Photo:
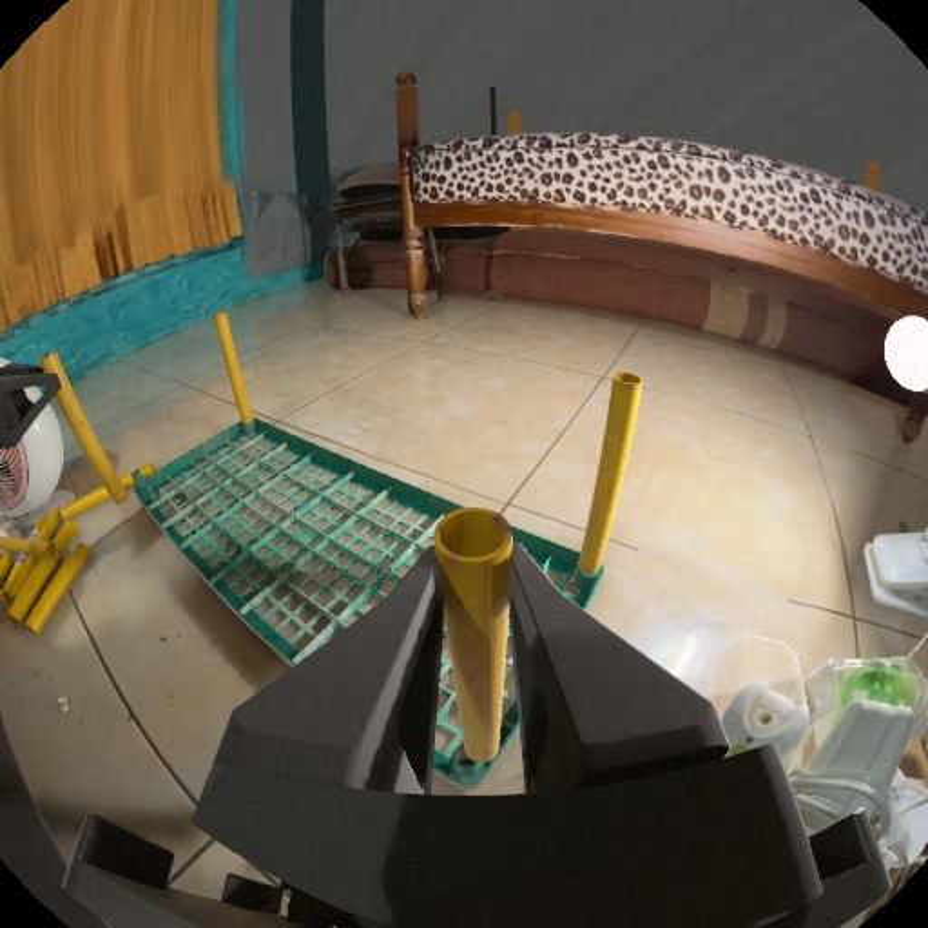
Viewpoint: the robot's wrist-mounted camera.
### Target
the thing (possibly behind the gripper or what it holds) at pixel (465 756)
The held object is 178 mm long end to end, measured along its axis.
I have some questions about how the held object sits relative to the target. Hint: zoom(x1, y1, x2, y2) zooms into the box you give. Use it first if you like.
zoom(350, 620, 540, 810)
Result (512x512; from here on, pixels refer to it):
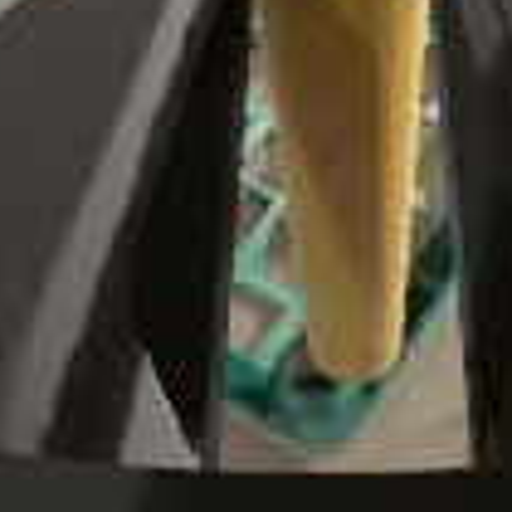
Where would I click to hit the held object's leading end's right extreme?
[400, 340]
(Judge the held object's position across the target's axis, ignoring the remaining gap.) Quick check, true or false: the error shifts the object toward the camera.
False
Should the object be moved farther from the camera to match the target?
No
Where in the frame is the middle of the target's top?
[312, 366]
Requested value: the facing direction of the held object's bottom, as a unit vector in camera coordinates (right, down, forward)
[0.04, 0.82, 0.57]
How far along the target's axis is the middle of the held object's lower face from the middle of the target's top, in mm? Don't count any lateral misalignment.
Can't tell exactly from this far: probably 0 to 13 mm. A closer look would help.
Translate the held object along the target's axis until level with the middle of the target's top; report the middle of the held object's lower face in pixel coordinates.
[354, 349]
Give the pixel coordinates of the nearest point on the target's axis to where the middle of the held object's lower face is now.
[311, 360]
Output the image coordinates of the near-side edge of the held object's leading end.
[356, 384]
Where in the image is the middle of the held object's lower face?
[354, 343]
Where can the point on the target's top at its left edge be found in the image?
[275, 367]
